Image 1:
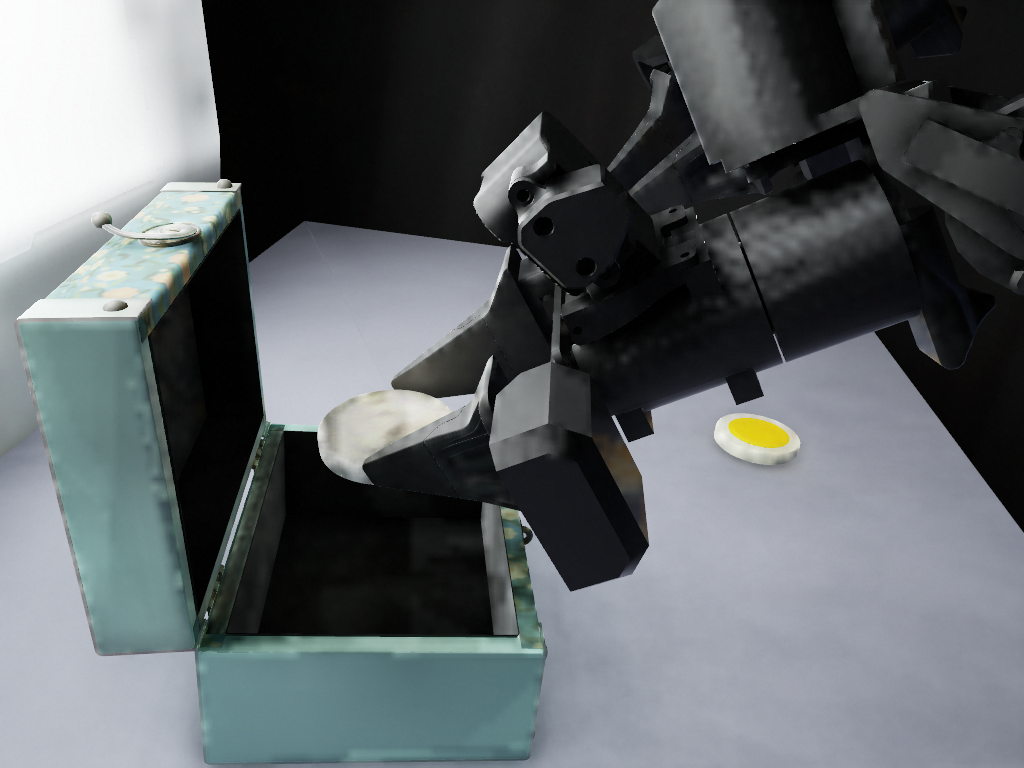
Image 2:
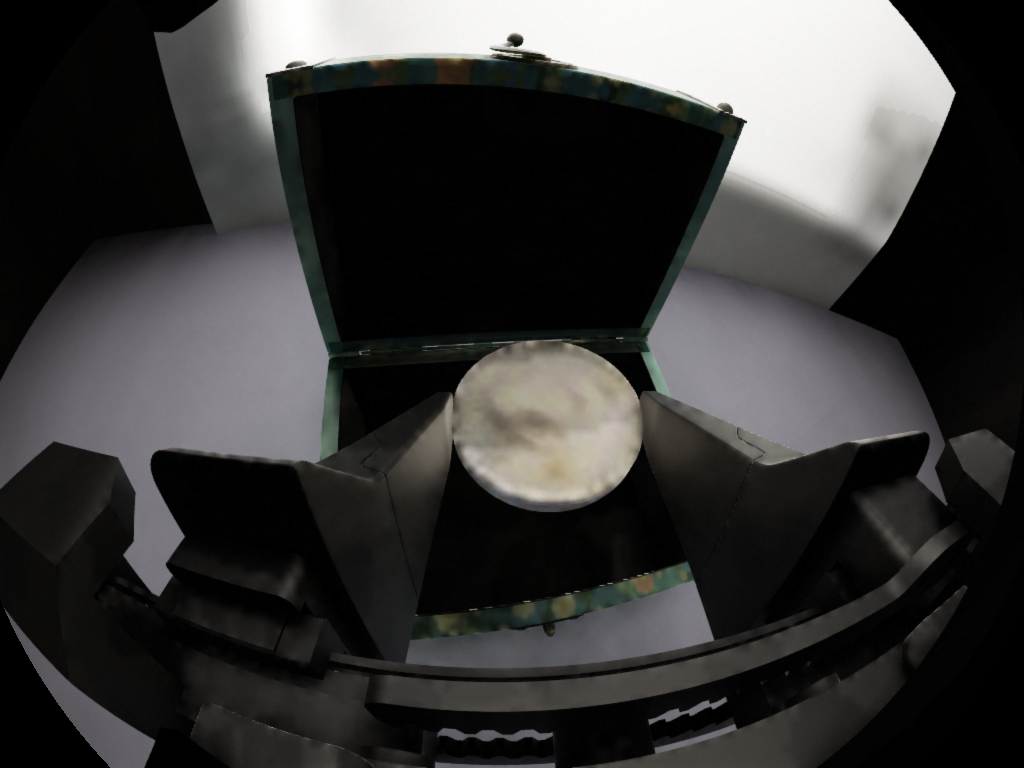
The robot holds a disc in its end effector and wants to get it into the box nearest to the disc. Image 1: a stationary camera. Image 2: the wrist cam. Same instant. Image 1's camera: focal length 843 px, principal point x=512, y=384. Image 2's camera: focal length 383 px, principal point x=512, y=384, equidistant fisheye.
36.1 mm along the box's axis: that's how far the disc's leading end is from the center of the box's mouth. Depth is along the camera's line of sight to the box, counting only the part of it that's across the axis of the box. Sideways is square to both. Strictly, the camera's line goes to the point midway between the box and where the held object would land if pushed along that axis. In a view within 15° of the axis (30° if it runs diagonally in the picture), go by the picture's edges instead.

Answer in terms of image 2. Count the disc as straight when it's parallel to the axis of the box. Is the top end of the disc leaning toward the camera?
No

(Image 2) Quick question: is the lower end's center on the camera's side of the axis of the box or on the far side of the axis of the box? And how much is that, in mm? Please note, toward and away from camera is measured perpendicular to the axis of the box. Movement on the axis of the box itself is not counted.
0 mm

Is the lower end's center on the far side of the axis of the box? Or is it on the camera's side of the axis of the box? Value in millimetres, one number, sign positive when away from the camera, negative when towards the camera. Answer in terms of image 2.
0

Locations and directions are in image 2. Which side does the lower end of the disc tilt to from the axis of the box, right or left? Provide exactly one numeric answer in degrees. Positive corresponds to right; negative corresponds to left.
8.0

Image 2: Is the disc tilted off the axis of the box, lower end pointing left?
No
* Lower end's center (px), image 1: x=389, y=443
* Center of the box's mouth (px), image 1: x=383, y=517
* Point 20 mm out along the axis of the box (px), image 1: x=384, y=478
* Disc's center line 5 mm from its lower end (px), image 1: x=388, y=433
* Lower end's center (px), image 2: x=546, y=425
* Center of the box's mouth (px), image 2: x=522, y=465
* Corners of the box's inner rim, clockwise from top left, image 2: x=343, y=369, x=640, y=352, x=711, y=552, x=342, y=618
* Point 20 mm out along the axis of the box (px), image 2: x=531, y=444
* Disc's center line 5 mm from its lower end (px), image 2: x=548, y=416
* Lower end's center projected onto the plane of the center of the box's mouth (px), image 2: x=526, y=468
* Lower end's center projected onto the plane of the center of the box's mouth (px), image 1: x=386, y=515
